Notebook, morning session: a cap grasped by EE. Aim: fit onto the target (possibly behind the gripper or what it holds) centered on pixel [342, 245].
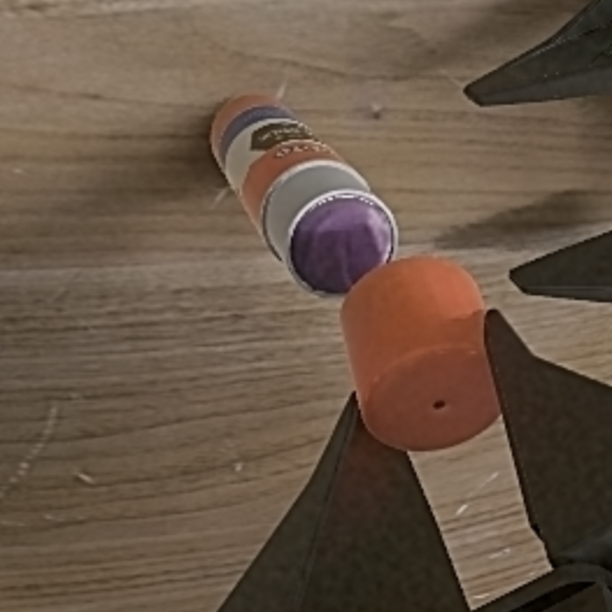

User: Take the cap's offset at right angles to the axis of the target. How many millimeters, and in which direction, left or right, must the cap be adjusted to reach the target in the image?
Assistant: 6.3 mm, left
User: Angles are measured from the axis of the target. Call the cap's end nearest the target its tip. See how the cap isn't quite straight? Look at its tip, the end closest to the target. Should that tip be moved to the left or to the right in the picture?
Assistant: Left
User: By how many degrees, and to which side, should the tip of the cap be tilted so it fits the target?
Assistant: 8° to the left
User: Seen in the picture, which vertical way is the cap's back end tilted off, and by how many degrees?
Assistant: Down, 16°
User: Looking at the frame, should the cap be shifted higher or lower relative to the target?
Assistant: Higher
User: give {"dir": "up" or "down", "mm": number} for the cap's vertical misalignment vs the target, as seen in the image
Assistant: {"dir": "down", "mm": 5.9}
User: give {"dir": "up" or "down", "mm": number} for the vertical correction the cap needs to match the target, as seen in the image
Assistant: {"dir": "up", "mm": 5.9}
